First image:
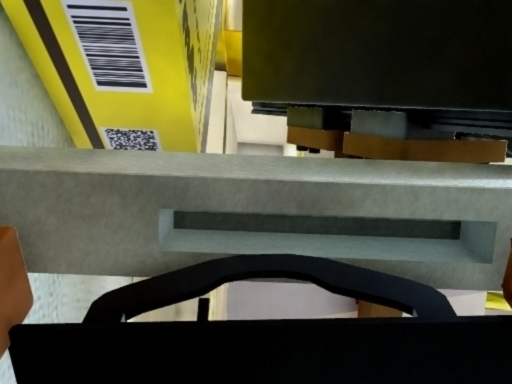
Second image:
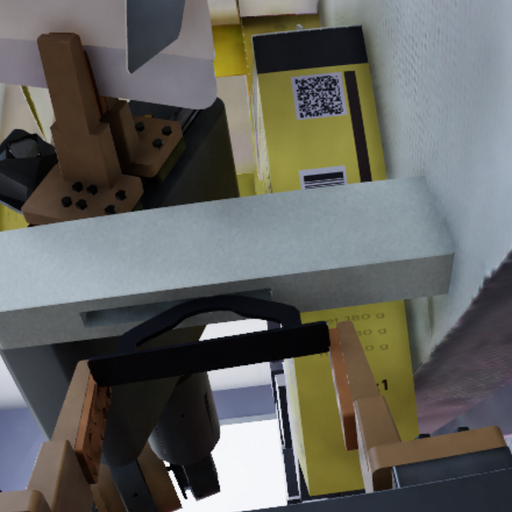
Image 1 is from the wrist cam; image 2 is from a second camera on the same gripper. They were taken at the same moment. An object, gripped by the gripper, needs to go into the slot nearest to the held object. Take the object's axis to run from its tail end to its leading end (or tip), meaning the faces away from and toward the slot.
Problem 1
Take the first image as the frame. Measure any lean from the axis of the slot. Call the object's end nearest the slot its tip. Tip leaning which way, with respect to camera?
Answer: Toward the camera.
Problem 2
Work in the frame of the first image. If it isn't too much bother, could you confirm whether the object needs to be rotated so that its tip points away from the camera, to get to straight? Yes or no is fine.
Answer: Yes
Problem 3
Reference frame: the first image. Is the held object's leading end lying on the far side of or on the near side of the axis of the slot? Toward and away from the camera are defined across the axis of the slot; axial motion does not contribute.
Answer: far side
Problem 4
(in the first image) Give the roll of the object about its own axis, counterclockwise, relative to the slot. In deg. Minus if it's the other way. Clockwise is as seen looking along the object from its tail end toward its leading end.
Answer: +3
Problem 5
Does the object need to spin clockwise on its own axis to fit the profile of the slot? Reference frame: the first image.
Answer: yes
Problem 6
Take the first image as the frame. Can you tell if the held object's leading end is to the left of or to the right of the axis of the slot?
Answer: left
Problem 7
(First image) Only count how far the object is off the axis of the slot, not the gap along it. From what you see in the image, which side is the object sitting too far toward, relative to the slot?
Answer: The left
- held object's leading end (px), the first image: (266, 257)
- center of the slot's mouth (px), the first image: (326, 236)
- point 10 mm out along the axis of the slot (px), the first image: (334, 254)
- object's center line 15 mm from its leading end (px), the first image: (268, 311)
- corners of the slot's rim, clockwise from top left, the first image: (158, 208), (497, 221), (492, 263), (158, 250)
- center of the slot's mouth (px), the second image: (175, 308)
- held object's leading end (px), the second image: (207, 299)
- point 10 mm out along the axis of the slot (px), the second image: (176, 335)
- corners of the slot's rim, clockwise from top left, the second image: (79, 312), (271, 287), (272, 304), (85, 327)
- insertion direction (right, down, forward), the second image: [-0.08, -0.76, 0.65]
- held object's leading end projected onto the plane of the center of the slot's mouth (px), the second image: (207, 295)
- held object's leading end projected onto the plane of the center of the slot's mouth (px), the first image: (266, 255)
